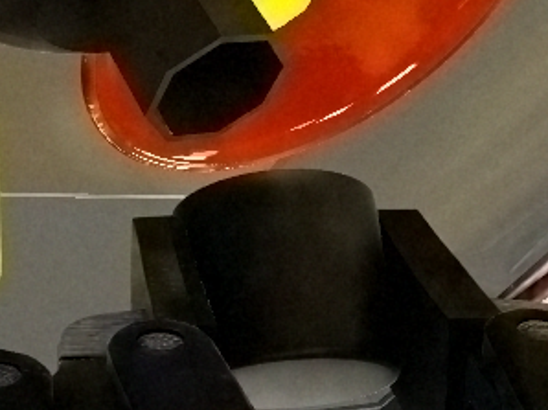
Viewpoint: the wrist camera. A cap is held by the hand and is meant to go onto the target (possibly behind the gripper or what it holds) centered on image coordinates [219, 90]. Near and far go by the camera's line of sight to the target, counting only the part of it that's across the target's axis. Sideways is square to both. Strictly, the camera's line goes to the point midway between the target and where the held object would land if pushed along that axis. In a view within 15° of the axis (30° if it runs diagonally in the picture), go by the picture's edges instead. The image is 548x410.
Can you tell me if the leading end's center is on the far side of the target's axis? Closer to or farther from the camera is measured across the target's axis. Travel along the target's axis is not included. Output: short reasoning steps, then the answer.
Leading end at (271, 209), target at (219, 90)
Gap along the axis ≈ 19.8 mm
Pushed straight on, it lands at (213, 113)
Its miss has a component of 16.6 px away from the camera
Scale that way ≈ 3.38 px/mm
Offset = 16.6 / 3.38 = 4.9 mm
Answer: Yes
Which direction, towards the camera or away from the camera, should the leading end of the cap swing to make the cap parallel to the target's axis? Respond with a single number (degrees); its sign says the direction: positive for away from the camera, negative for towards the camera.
2
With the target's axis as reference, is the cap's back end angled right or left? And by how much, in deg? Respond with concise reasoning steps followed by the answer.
Leading end at (271, 209)
20 mm back along its center line: (287, 340)
If it were straight, that would be at (338, 321)
The difference has a component of 54.1 px left
At about 7.16 px/mm, that's 54.1 / 7.16 = 7.6 mm
Its back end leans asin(7.6 / 20) = 22° that way, so its leading end points right
Answer: 22° left
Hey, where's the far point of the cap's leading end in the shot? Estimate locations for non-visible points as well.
(293, 242)
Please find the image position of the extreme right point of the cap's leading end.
(374, 192)
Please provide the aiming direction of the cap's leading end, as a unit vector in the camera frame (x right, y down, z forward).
[-0.02, -0.88, 0.48]
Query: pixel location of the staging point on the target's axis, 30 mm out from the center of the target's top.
(314, 243)
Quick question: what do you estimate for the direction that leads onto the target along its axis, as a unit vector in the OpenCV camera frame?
[-0.36, -0.72, 0.59]
